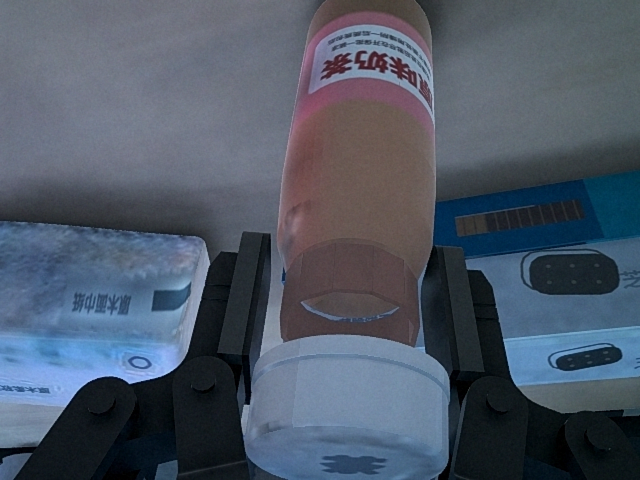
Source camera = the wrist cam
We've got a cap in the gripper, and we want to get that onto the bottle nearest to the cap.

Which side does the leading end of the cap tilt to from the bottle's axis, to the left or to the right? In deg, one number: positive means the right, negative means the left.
1
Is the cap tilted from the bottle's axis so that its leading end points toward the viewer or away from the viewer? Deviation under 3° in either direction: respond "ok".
toward
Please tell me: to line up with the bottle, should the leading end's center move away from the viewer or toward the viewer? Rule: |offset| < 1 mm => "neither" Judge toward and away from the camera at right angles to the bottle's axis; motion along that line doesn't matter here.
away
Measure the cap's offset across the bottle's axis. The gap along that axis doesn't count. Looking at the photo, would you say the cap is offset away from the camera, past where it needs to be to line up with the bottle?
No
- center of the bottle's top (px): (348, 332)
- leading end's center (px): (350, 380)
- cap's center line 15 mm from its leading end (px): (346, 452)
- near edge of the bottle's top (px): (349, 289)
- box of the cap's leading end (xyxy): [254, 333, 449, 416]
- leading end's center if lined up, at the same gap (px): (346, 405)
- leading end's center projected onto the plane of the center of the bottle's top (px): (352, 305)
